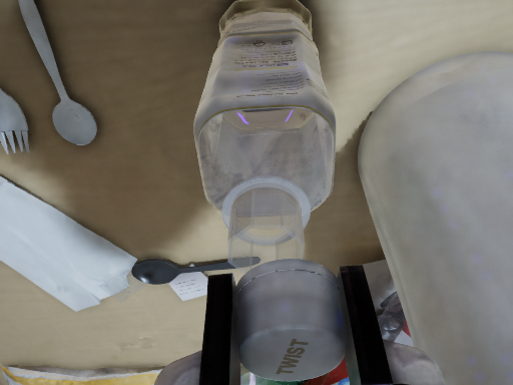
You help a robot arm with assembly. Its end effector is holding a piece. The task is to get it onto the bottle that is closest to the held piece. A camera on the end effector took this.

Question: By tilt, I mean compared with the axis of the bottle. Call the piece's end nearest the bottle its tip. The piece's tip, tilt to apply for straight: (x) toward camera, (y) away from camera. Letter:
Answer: y
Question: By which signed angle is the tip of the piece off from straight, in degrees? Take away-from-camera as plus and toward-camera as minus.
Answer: -4°
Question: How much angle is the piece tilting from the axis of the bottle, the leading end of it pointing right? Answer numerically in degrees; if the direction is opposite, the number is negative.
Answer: -2
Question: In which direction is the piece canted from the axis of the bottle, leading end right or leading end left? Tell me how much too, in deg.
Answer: 2 degrees left
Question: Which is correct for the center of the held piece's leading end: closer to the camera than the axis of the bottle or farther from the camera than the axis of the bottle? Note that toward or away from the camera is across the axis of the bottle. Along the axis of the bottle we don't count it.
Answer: farther
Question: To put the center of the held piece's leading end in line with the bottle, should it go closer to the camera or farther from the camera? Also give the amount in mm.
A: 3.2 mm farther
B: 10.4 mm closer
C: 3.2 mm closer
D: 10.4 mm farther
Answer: C
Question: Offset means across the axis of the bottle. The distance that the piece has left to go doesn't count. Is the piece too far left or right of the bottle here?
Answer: right
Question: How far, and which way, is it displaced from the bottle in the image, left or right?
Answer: 6.8 mm right
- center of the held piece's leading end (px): (287, 292)
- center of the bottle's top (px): (265, 253)
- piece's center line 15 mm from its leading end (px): (290, 336)
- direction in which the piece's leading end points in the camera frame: [-0.01, -0.66, 0.75]
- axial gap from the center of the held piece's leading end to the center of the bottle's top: 13.8 mm
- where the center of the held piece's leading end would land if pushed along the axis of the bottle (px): (285, 259)
